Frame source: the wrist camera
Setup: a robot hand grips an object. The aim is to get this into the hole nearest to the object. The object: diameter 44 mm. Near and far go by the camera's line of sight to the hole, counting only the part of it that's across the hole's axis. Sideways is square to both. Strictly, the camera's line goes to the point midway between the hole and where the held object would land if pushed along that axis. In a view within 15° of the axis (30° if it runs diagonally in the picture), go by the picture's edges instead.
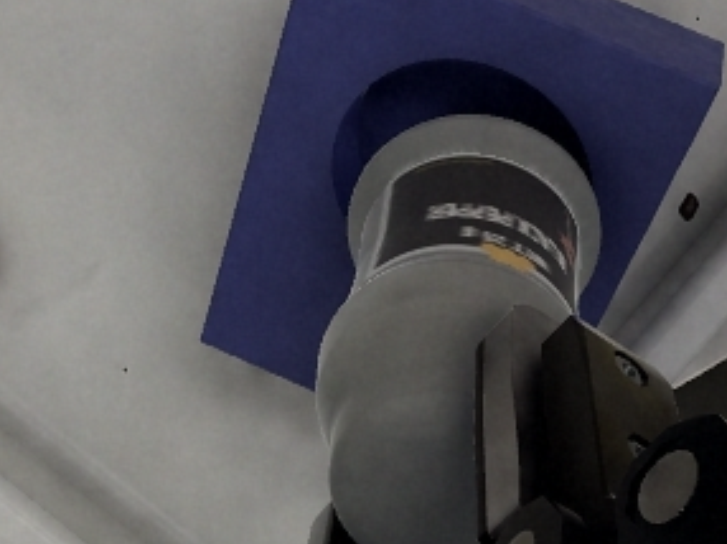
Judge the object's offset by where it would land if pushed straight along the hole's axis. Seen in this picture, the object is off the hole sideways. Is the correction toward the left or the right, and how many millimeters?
Toward the left, 5.8 mm
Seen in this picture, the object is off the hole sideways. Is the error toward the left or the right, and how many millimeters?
Toward the right, 5.8 mm
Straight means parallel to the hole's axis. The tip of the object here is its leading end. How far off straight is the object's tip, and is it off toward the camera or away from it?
5°, away from the camera
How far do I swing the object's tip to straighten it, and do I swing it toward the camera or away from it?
5°, toward the camera
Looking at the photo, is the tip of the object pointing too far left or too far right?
It's pointing too far left.
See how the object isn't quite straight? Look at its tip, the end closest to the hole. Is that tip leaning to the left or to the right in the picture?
Left
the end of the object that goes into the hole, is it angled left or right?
left
